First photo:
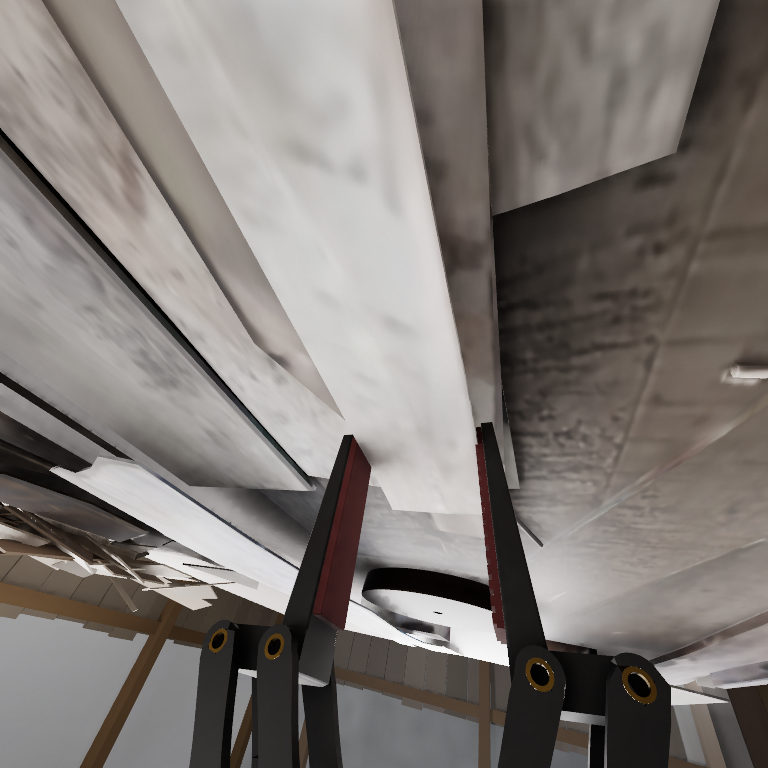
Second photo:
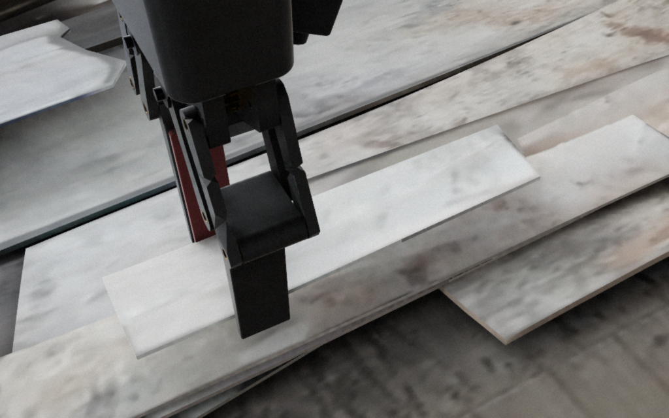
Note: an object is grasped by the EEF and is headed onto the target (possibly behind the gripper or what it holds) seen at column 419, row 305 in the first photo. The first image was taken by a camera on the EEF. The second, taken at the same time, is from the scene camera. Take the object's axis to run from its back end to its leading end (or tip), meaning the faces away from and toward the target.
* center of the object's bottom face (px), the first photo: [384, 360]
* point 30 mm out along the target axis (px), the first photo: [406, 363]
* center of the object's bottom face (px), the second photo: [345, 225]
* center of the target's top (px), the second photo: [369, 265]
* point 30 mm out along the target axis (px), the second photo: [363, 221]
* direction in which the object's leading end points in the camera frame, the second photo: [0.11, 0.75, 0.65]
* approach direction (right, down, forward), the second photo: [0.13, 0.74, 0.66]
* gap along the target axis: 22.2 mm
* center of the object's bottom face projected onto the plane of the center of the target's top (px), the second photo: [350, 257]
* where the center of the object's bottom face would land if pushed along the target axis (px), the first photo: [395, 320]
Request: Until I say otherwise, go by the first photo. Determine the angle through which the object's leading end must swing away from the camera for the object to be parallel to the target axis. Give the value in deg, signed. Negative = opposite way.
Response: -1
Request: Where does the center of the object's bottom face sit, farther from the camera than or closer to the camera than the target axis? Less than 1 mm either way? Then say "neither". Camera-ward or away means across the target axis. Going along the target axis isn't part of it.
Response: farther
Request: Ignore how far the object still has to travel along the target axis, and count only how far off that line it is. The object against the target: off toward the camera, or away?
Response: away
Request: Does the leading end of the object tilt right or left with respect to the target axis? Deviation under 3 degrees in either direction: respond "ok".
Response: ok
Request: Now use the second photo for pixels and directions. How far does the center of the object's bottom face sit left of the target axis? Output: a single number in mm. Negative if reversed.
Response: 8.7
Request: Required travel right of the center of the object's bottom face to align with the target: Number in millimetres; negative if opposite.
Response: 8.7
